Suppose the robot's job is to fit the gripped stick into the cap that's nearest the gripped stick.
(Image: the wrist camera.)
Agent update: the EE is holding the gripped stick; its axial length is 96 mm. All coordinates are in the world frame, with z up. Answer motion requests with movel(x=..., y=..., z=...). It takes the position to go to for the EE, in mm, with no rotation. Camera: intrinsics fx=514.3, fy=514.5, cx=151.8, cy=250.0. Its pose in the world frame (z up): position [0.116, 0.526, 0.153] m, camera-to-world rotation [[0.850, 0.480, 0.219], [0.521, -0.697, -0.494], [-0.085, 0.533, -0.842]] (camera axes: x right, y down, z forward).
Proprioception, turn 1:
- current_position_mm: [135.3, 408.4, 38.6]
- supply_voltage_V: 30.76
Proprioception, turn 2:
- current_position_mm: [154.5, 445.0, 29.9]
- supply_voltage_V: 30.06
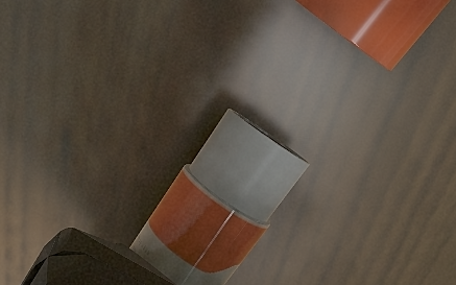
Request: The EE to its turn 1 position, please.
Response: movel(x=135.3, y=408.4, z=38.6)
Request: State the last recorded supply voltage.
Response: 30.06 V
